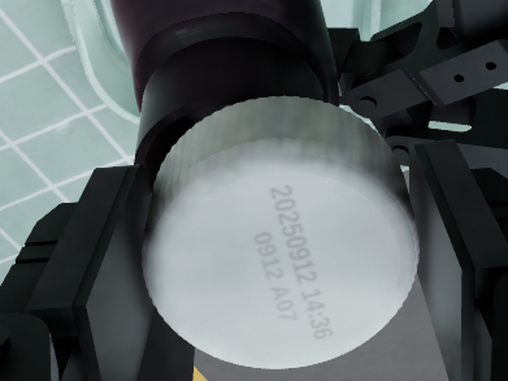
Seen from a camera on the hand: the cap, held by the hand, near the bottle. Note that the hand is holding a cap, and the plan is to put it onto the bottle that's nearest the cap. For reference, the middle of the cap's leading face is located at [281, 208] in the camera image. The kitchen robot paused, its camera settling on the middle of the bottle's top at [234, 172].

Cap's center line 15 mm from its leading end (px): [283, 266]
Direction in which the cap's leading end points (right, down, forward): [-0.11, -0.44, 0.89]

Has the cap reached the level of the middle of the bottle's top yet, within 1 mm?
No
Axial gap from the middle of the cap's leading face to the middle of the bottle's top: 13 mm
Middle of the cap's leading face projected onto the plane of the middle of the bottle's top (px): [278, 154]
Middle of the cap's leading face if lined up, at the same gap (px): [233, 227]

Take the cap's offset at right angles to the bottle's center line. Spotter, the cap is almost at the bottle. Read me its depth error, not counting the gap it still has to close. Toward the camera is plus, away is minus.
+4 mm

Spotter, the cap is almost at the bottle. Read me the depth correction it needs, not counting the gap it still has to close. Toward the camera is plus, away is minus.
-4 mm

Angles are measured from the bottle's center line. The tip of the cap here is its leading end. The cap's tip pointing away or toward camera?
away

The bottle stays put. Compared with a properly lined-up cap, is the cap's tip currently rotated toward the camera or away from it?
The tip is rotated 13° away from the camera.
